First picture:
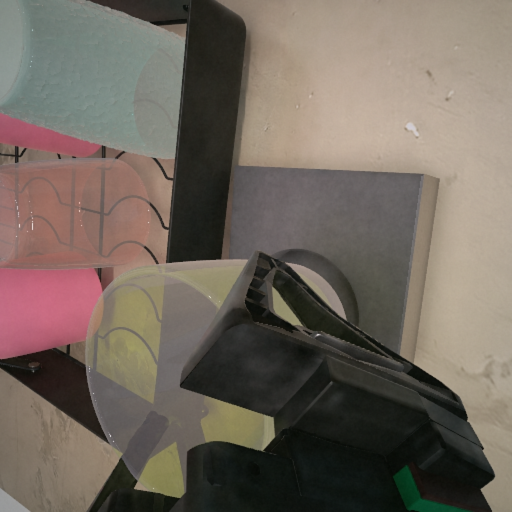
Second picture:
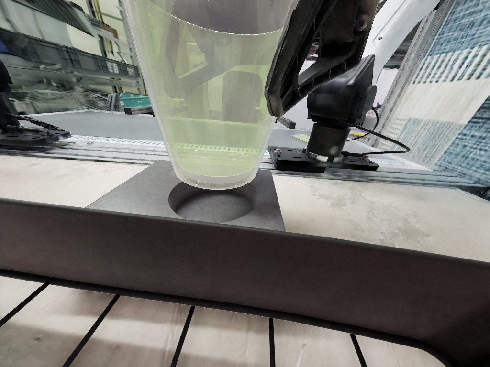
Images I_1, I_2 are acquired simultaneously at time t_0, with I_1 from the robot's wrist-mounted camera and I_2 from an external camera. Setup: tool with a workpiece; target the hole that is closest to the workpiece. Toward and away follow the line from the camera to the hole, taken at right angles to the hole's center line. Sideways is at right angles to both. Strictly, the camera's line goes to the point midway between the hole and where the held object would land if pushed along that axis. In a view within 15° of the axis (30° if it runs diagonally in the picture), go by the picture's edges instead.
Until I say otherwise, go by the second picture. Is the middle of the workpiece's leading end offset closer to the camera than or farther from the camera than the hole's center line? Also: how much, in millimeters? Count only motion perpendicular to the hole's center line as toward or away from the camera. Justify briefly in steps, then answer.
The second picture: leading end at (217, 170), hole at (215, 192)
The first picture: leading end at (291, 321), hole at (297, 311)
Let g be the gap along the axis, d the offset away from the second picture's camera, and s the offset to the right in the second picture
s ≈ 1.6 mm
In the second picture it looks 17.4 mm out along the axis: 0.84 g + 0.55 d = 17.4
In the first picture it looks 5.1 mm out along the axis: 0.5 g - 0.8 d + 0.32 s = 5.1
Solving: g = 17.4 mm, d = 5.1 mm
Final answer: 5.1 mm farther
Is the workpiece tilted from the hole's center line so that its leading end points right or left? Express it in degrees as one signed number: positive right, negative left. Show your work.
Leading end at (217, 170)
50 mm back along its center line: (218, 98)
If it were straight, that would be at (216, 97)
The difference has a component of 1.9 px right
At about 1.62 px/mm, that's 1.9 / 1.62 = 1.2 mm
Its tail end leans asin(1.2 / 50) = 1° that way, so its leading end points left
Final answer: -1
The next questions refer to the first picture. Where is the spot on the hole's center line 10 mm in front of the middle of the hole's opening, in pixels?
(289, 315)
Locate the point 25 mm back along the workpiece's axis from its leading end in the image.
(266, 335)
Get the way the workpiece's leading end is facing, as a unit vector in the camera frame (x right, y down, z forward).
[0.54, -0.12, 0.84]
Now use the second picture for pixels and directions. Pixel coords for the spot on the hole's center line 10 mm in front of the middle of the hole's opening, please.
(215, 181)
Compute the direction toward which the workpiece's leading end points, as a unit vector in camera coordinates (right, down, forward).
[-0.11, 0.87, 0.49]
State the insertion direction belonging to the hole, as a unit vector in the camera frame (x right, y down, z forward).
[-0.08, 0.87, 0.49]
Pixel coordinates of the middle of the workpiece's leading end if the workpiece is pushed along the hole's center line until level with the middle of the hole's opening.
(217, 189)
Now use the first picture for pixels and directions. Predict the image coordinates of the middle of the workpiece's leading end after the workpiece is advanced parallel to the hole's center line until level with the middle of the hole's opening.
(306, 314)
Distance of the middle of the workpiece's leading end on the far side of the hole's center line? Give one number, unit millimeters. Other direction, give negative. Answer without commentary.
-4.1
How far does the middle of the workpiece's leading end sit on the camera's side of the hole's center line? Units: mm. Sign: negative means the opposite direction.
+4.1
